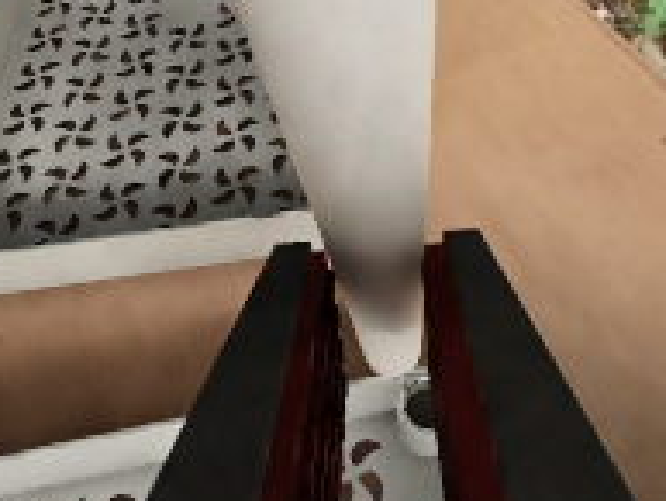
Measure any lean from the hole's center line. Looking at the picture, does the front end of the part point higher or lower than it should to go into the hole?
higher

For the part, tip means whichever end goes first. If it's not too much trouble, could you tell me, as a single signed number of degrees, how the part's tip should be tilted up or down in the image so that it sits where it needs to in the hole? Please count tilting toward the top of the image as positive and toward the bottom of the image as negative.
-8°

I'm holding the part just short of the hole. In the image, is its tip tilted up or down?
Up

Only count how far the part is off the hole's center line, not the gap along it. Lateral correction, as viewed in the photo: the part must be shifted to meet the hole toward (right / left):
Right
